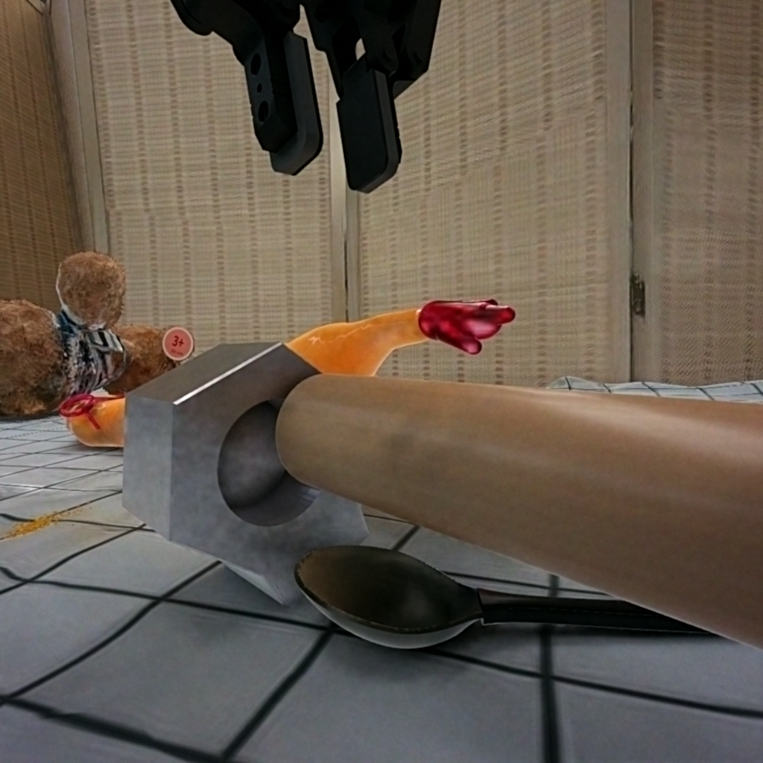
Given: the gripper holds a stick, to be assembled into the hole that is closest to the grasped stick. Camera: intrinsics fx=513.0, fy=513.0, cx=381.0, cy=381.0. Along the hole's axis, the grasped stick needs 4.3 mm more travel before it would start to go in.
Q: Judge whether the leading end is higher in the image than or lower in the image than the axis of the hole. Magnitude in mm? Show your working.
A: Leading end at (322, 428), hole at (278, 462)
Gap along the axis ≈ 4.3 mm
Pushed straight in, it lands at (312, 427)
Its miss has a component of 41.7 px toward the top of the picture
Scale that way ≈ 4.18 px/mm
Offset = 41.7 / 4.18 = 10.0 mm
Answer: higher, 10.0 mm
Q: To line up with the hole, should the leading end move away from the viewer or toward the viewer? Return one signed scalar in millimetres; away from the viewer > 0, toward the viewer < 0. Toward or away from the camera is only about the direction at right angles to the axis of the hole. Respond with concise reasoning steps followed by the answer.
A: Leading end at (322, 428), hole at (278, 462)
Gap along the axis ≈ 4.3 mm
Pushed straight in, it lands at (312, 427)
Its miss has a component of 24.2 px away from the viewer
Scale that way ≈ 3.47 px/mm
Offset = 24.2 / 3.47 = 7.0 mm
Answer: -7.0
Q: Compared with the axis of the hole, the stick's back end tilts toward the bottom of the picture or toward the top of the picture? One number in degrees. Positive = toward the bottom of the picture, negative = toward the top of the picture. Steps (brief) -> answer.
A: Leading end at (322, 428)
50 mm back along its center line: (493, 465)
If it were straight, that would be at (493, 459)
The difference has a component of 5.3 px toward the bottom of the picture
At about 5.93 px/mm, that's 5.3 / 5.93 = 0.9 mm
Its back end leans asin(0.9 / 50) = 1° that way, so its leading end points toward the top of the picture
Answer: 1
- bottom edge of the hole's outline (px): (261, 526)
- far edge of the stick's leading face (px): (363, 439)
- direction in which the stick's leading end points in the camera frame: [-0.66, -0.05, 0.75]
